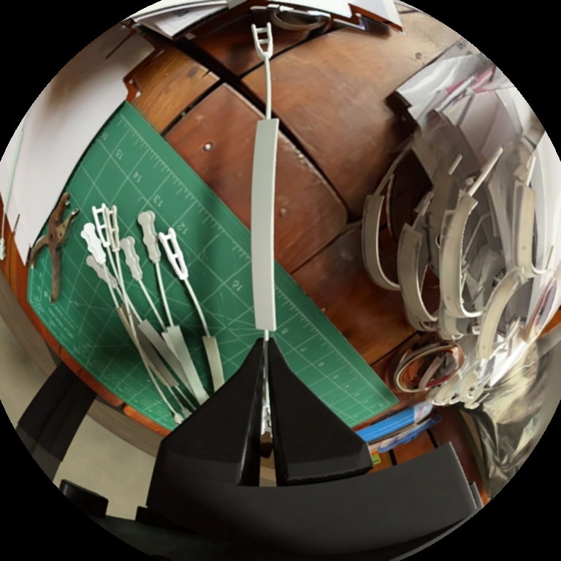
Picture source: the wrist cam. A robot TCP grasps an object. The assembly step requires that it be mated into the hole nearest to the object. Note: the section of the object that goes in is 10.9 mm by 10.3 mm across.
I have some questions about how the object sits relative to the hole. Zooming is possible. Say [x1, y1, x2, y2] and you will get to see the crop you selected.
[200, 400, 300, 500]
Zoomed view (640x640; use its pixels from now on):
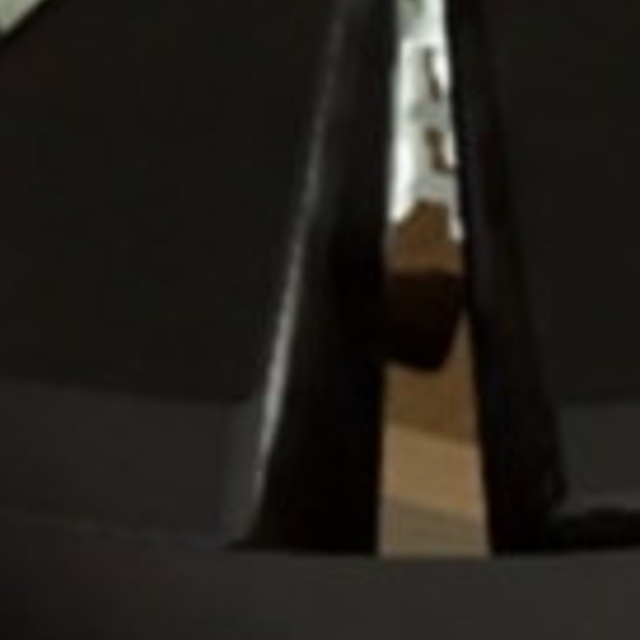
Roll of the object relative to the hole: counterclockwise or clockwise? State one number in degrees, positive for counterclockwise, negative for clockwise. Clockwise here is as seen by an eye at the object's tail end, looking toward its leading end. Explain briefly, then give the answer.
Across its leading end, its midline runs from (398, 197) to (488, 223)
Matched to the hole, that would run from (396, 200) to (489, 220)
So it's rolled about 4° clockwise
So: -4
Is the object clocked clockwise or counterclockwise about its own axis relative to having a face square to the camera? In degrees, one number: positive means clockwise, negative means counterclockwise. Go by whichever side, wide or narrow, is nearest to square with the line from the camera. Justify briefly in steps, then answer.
Across its leading end, its midline runs from (398, 197) to (488, 223)
Square to the camera, that would run from (394, 214) to (491, 206)
So it's rolled about 27° clockwise
So: 27
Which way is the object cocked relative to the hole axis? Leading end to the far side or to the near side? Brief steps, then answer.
Leading end at (442, 210)
30 mm back along its center line: (423, 29)
If it were straight, that would be at (425, 80)
The difference has a component of 54.7 px to the far side
At about 9.04 px/mm, that's 54.7 / 9.04 = 6.1 mm
Its tail end leans asin(6.1 / 30) = 12° that way, so its leading end points to the near side
So: near side
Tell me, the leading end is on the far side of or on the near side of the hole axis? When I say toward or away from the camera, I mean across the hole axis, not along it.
far side
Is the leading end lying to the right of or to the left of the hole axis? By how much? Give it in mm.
right, 6.1 mm
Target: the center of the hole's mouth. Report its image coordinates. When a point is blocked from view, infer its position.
(405, 313)
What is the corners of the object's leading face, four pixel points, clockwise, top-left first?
(413, 171), (502, 195), (474, 251), (382, 224)
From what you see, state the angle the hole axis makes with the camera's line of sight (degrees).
20 deg
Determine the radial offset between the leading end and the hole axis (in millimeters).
8.1 mm
